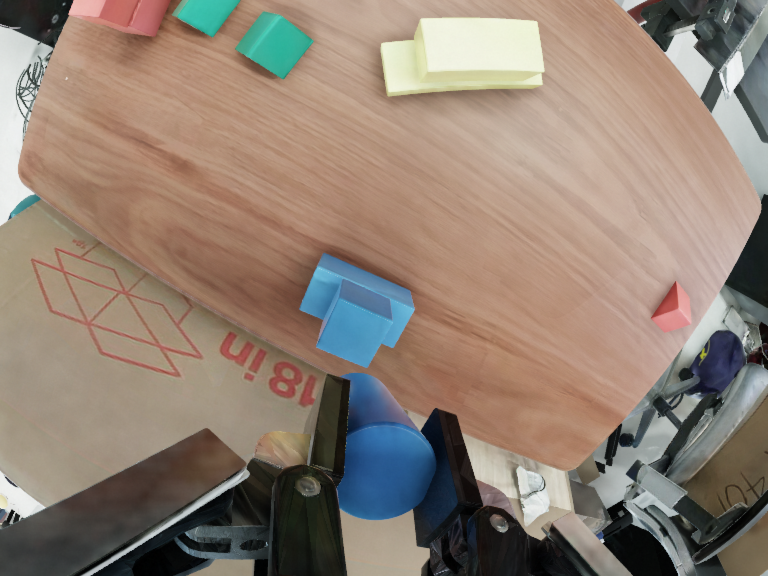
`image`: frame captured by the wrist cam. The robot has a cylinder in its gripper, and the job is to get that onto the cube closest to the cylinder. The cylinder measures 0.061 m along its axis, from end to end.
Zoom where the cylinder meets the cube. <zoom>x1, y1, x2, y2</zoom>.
<zoom>140, 206, 510, 576</zoom>
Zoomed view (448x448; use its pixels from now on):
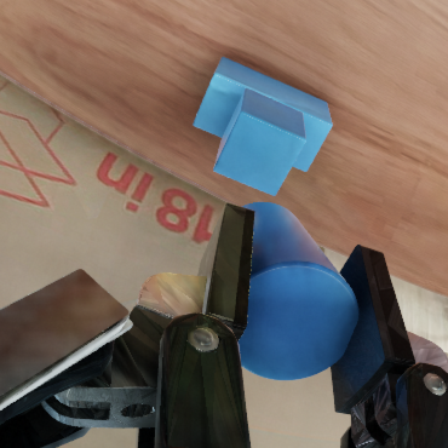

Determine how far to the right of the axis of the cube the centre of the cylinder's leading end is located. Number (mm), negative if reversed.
+3

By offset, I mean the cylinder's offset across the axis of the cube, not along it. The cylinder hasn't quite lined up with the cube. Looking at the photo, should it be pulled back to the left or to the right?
It should be pulled back to the left.

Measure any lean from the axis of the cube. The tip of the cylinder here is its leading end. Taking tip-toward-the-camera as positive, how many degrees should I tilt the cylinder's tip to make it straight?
23 degrees

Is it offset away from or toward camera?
Away

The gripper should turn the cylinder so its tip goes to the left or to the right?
So the tip goes to the right.

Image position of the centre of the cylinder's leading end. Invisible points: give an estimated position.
(261, 243)

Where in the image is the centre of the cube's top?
(258, 156)

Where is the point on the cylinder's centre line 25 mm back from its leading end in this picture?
(270, 268)

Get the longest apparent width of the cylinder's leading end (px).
88

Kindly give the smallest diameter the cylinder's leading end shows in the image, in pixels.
82

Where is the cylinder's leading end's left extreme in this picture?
(217, 241)

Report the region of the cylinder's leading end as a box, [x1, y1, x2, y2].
[217, 201, 304, 283]

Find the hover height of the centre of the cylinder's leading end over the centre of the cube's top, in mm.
41

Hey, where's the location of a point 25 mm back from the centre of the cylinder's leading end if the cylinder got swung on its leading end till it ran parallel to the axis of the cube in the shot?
(259, 296)

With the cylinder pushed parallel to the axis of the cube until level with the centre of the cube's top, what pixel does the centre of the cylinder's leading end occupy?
(265, 181)
